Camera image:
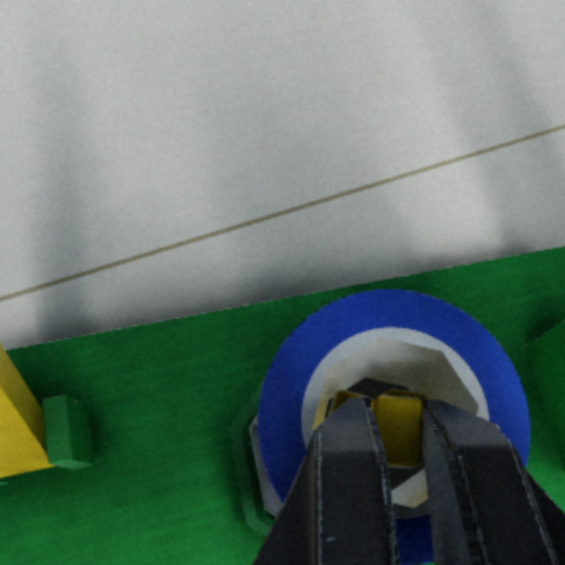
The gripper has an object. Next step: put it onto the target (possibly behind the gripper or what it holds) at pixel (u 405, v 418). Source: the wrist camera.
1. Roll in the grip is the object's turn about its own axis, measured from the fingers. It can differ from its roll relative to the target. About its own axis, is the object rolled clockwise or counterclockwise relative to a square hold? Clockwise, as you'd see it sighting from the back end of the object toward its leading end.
clockwise

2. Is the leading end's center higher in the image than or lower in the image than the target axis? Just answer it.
lower

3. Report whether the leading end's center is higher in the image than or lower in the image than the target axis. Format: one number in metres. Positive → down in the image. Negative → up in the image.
0.0038

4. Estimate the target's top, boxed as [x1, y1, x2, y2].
[380, 386, 429, 452]

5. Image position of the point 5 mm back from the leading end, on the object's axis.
(396,431)

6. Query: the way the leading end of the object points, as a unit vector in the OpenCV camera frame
[0.01, 0.26, 0.97]

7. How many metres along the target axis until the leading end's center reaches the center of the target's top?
Unclear from nearly end-on: about 0.0050 to 0.0190 m. A side view would settle it.

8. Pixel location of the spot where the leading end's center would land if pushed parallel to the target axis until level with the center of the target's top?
(385,439)
